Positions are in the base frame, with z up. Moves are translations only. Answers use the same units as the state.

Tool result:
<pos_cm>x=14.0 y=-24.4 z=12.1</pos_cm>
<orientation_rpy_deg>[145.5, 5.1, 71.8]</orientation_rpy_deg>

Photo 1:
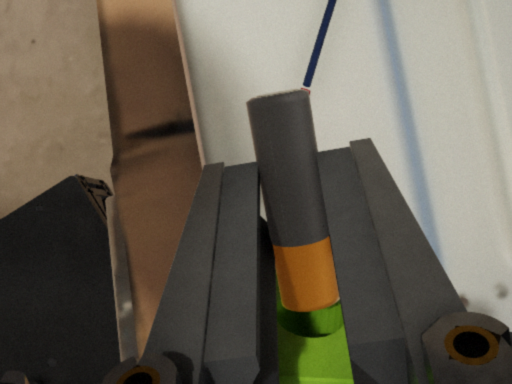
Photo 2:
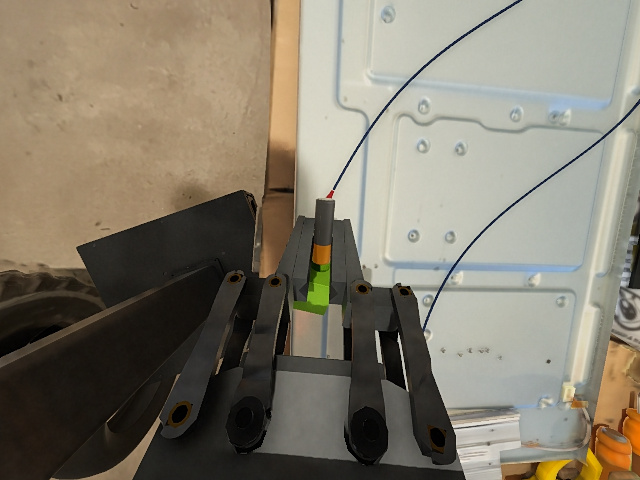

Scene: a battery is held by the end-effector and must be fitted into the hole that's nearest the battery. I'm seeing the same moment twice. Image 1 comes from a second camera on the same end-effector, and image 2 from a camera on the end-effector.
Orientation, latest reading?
[145.5, 5.1, 71.8]
